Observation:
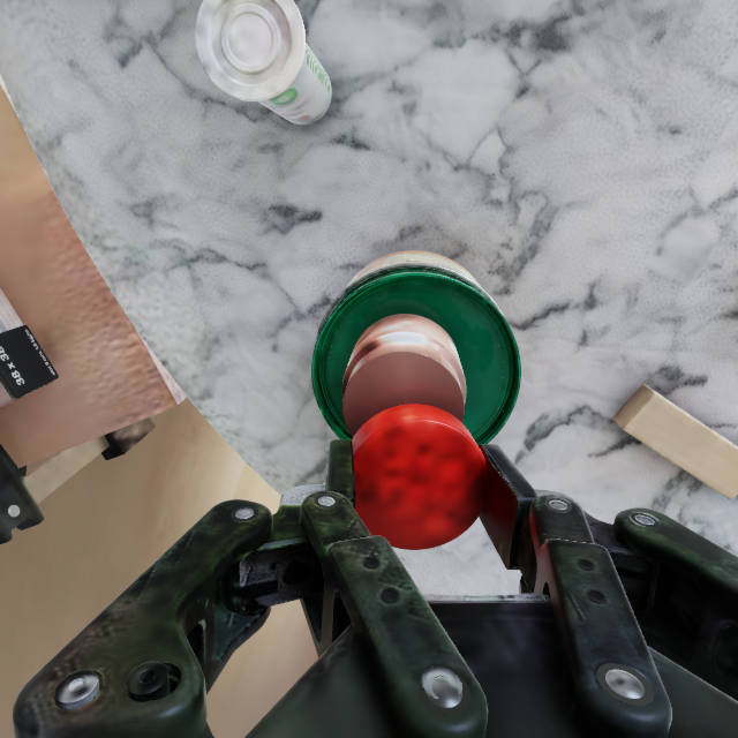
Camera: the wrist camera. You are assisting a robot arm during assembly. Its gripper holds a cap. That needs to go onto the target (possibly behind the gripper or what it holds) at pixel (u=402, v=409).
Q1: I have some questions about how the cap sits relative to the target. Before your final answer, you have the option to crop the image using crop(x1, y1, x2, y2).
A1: crop(270, 360, 570, 660)
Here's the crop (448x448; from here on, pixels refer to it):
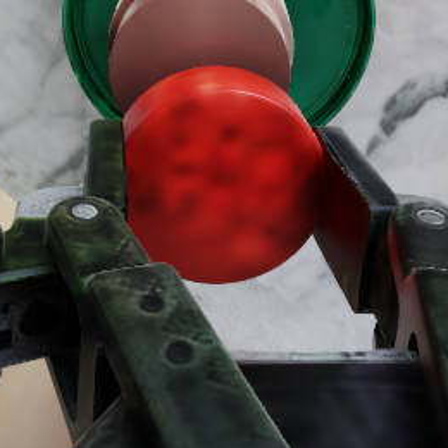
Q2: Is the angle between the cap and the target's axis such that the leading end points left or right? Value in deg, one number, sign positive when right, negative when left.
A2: -7
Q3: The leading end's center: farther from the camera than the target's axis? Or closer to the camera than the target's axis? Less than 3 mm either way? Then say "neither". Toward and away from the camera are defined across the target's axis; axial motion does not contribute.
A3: Farther
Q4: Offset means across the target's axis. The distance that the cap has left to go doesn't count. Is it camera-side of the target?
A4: No.
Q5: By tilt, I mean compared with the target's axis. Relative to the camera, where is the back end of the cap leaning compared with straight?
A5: Toward the camera
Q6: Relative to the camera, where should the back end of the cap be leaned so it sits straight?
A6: Away from the camera
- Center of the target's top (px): [198, 74]
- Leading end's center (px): [212, 160]
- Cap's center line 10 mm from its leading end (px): [218, 182]
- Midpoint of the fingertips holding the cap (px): [210, 157]
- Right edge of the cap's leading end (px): [312, 158]
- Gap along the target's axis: 5.8 mm
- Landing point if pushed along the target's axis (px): [212, 148]
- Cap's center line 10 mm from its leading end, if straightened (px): [212, 184]
